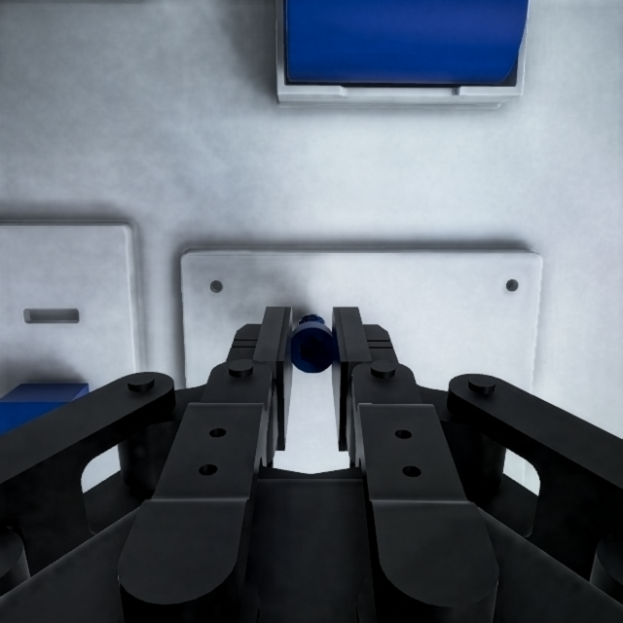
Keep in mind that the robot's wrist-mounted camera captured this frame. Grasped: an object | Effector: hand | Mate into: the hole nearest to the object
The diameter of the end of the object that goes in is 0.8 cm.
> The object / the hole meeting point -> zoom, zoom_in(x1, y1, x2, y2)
zoom_in(260, 240, 360, 340)
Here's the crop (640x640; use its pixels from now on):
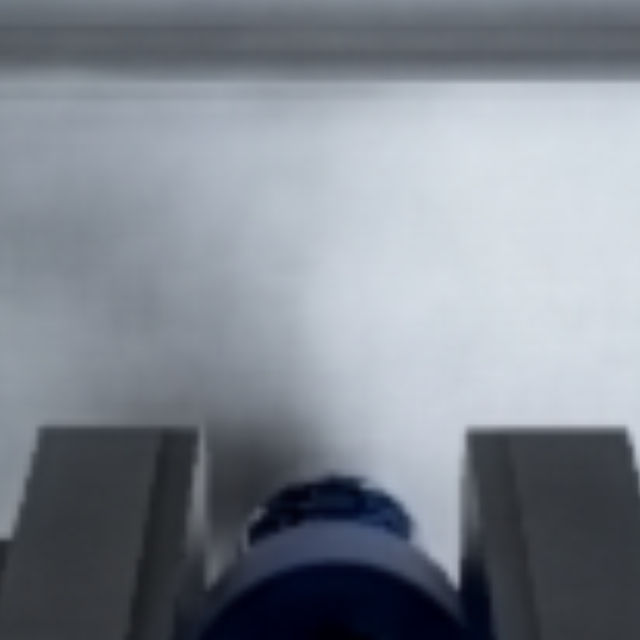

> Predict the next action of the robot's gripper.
It's lined up and straight, so push it straight in.
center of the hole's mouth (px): (330, 566)
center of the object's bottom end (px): (328, 561)
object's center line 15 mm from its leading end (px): (331, 635)
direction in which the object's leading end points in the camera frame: [-0.01, -0.19, 0.98]

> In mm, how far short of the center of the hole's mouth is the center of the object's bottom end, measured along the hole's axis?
Unclear when looking along the axis: about 0 to 15 mm. A side view would settle it.
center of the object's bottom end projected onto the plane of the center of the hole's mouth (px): (328, 557)
